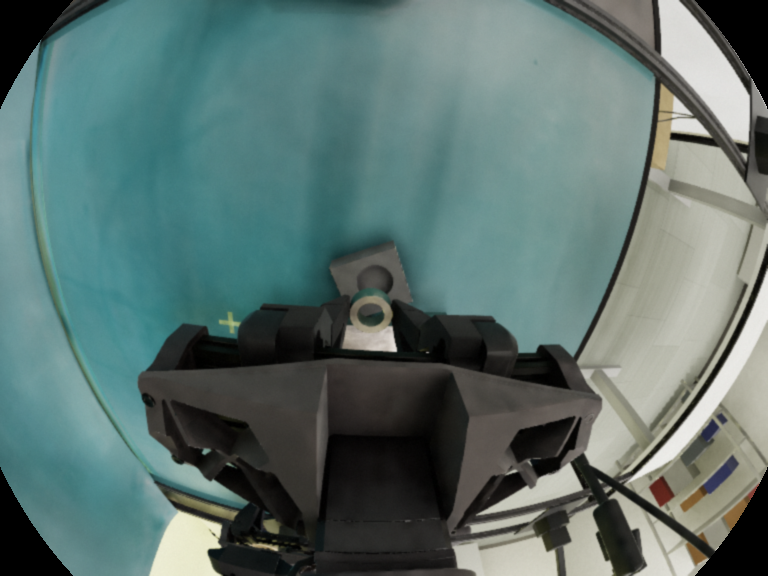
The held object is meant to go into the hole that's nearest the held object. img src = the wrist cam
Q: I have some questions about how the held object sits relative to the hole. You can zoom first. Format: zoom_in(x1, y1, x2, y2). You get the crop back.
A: zoom_in(320, 220, 450, 350)
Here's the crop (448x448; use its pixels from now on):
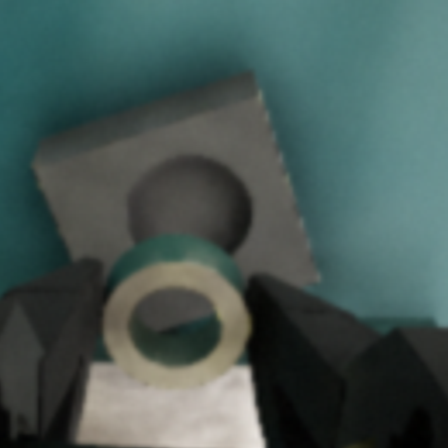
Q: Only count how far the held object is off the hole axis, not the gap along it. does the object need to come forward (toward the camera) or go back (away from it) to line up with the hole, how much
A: back, 6.0 mm
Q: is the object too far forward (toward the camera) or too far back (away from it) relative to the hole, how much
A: too far forward, 6.0 mm
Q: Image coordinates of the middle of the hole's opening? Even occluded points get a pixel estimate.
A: (188, 214)
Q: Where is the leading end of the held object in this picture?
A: (175, 298)
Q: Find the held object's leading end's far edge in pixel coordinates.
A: (177, 358)
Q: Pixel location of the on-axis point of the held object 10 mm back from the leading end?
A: (175, 326)
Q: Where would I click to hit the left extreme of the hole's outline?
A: (125, 216)
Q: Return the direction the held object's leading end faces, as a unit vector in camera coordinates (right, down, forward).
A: [-0.04, -0.42, 0.90]
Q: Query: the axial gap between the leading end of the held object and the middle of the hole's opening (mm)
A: 48.0 mm
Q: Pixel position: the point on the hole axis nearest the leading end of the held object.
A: (193, 326)
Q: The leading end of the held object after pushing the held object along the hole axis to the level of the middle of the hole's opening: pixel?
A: (174, 190)
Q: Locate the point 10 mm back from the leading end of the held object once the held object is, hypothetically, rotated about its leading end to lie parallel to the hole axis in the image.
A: (175, 327)
